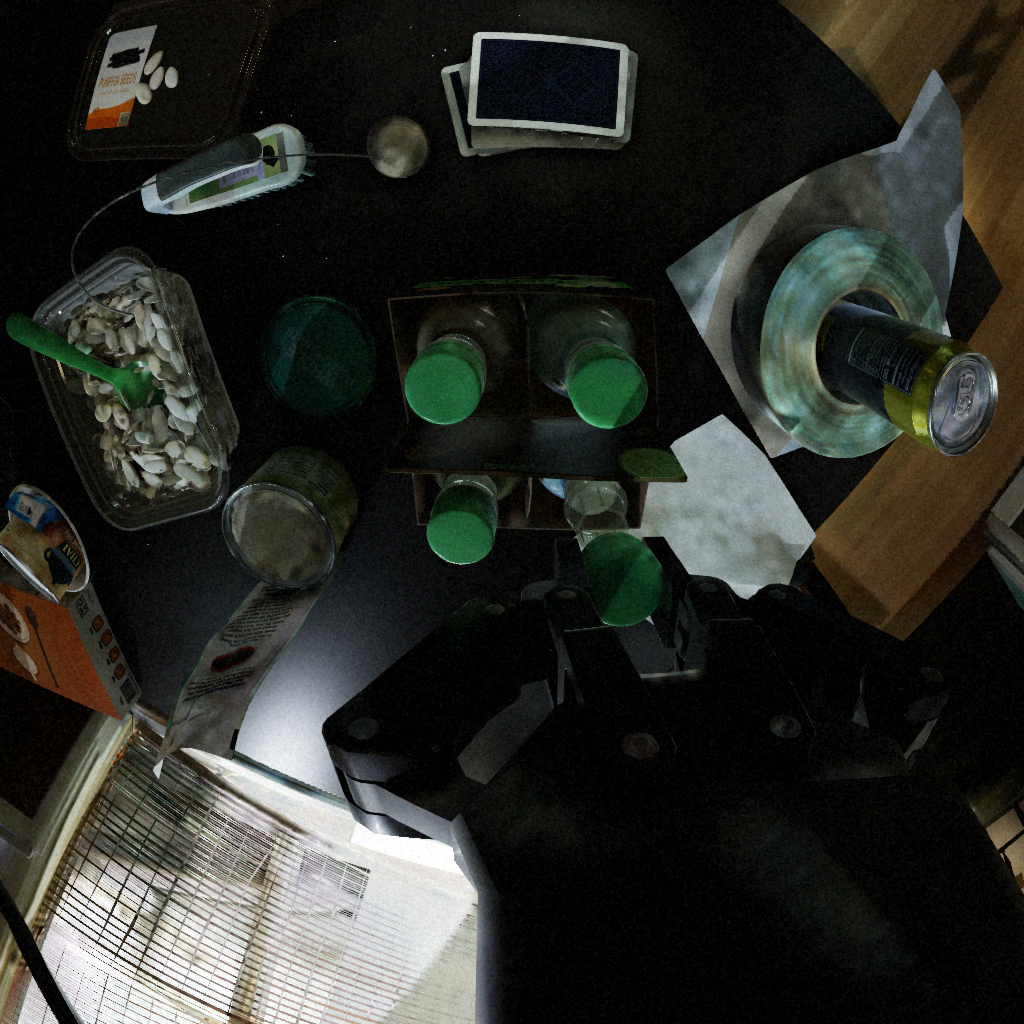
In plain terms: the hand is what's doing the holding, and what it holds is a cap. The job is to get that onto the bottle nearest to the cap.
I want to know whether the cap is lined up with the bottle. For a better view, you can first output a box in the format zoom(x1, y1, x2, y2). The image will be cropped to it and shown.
zoom(520, 430, 730, 640)
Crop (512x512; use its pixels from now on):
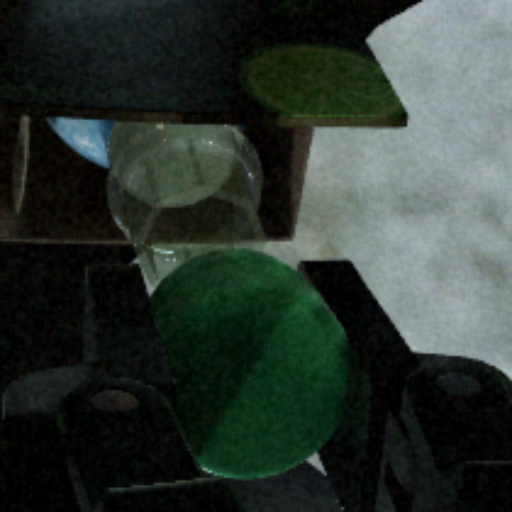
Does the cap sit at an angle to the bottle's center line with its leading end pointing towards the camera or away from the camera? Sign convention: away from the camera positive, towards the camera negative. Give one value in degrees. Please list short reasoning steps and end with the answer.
Leading end at (228, 338)
10 mm back along its center line: (243, 364)
If it were straight, that would be at (240, 385)
The difference has a component of 17.3 px towards the camera
At about 6.06 px/mm, that's 17.3 / 6.06 = 2.9 mm
Its tail end leans asin(2.9 / 10) = 17° that way, so its leading end points away from the camera
Final answer: +17
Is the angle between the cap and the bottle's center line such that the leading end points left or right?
Left
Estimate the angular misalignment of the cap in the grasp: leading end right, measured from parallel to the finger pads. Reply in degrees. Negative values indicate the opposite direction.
0
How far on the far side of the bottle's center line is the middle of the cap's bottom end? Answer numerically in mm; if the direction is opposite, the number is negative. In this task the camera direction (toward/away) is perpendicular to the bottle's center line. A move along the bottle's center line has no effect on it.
-1.9
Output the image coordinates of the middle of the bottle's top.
(200, 244)
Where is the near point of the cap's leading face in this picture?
(203, 252)
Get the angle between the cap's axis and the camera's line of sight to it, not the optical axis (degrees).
22
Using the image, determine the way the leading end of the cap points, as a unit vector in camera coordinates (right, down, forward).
[0.00, -0.22, 0.98]
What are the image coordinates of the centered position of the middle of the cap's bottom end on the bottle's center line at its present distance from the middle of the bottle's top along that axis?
(227, 350)
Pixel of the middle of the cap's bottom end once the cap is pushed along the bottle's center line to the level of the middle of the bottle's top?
(201, 232)
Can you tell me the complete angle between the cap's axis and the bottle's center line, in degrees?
18
